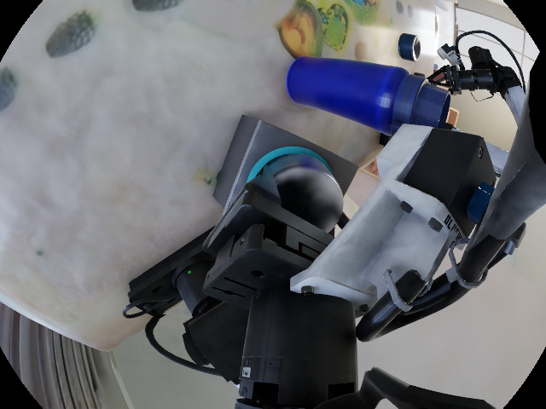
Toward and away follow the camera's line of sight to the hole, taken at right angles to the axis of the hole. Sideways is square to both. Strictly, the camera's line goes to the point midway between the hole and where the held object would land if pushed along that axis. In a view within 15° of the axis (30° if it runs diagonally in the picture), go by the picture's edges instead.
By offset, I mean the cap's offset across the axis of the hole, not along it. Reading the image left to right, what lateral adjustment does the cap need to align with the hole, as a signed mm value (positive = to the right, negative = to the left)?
-3.8 mm

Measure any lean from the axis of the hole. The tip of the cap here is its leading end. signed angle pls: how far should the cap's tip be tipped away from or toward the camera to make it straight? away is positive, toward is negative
+4°

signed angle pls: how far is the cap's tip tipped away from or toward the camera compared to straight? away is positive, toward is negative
-4°

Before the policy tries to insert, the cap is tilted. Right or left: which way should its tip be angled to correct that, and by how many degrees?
Left, 5 degrees

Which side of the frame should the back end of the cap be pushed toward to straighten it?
Right
